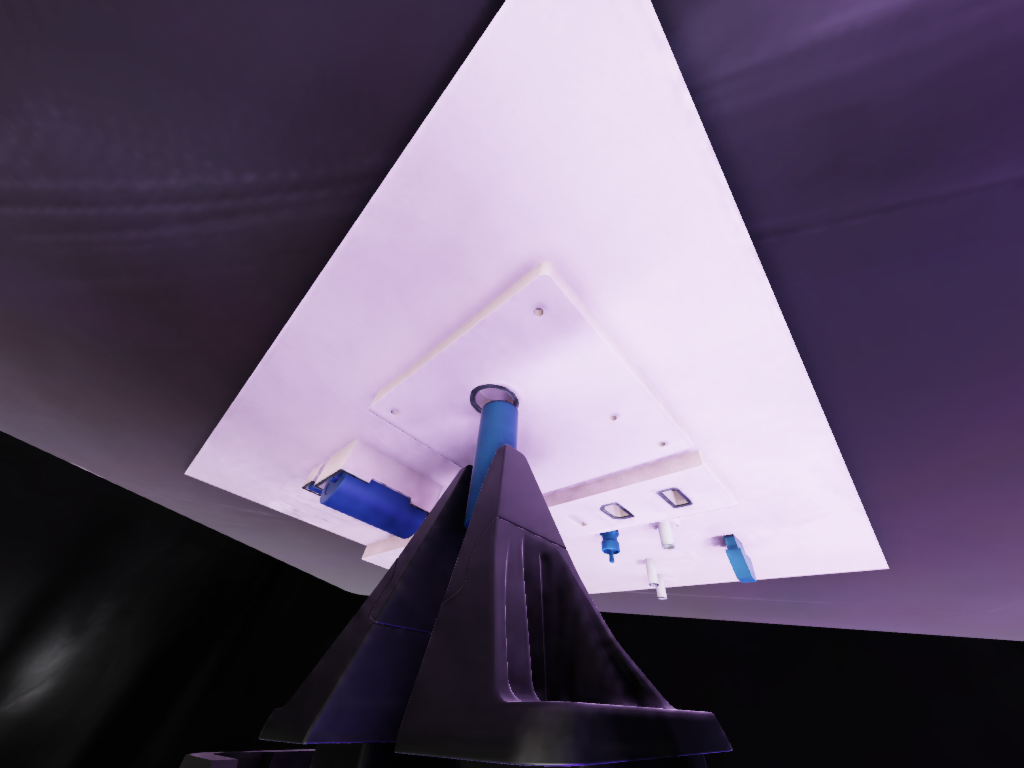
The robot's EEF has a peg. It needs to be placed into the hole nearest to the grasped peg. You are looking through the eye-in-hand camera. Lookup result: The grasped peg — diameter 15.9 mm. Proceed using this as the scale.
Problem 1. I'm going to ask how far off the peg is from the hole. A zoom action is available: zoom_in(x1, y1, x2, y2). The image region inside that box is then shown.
zoom_in(450, 370, 550, 470)
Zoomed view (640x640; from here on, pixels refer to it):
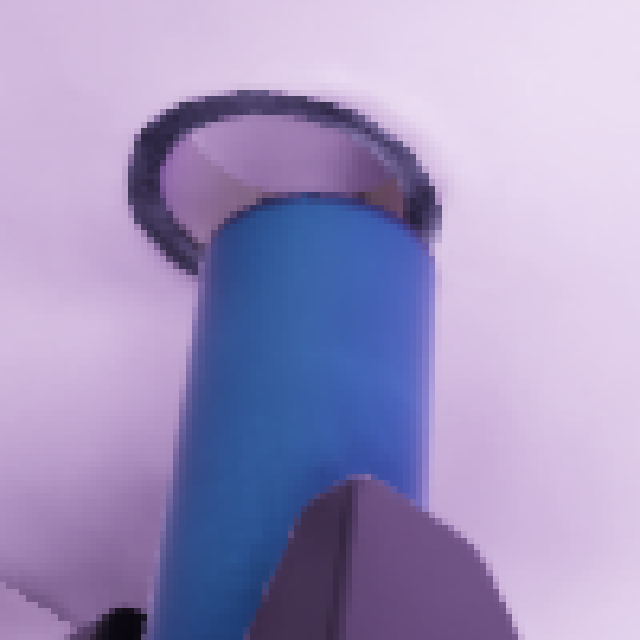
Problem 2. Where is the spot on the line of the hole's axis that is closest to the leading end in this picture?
(269, 261)
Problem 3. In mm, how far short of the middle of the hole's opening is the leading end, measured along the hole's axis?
5 mm
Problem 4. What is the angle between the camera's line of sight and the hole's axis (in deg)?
49 degrees
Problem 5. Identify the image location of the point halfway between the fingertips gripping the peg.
(281, 563)
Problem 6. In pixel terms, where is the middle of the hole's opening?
(282, 202)
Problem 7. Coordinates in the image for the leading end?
(320, 271)
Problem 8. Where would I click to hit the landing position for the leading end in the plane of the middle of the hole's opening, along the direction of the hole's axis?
(331, 212)
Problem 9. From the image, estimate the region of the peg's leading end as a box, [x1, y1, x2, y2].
[202, 186, 438, 350]
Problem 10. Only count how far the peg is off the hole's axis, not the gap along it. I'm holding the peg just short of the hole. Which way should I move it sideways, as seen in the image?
Left.
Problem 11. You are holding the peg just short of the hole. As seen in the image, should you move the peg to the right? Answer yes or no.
No
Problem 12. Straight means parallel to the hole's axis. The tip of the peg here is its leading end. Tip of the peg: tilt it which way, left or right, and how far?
4° to the right
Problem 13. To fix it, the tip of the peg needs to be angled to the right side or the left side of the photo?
It needs to be angled to the right side.
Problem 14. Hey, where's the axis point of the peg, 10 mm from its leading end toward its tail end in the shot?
(309, 386)
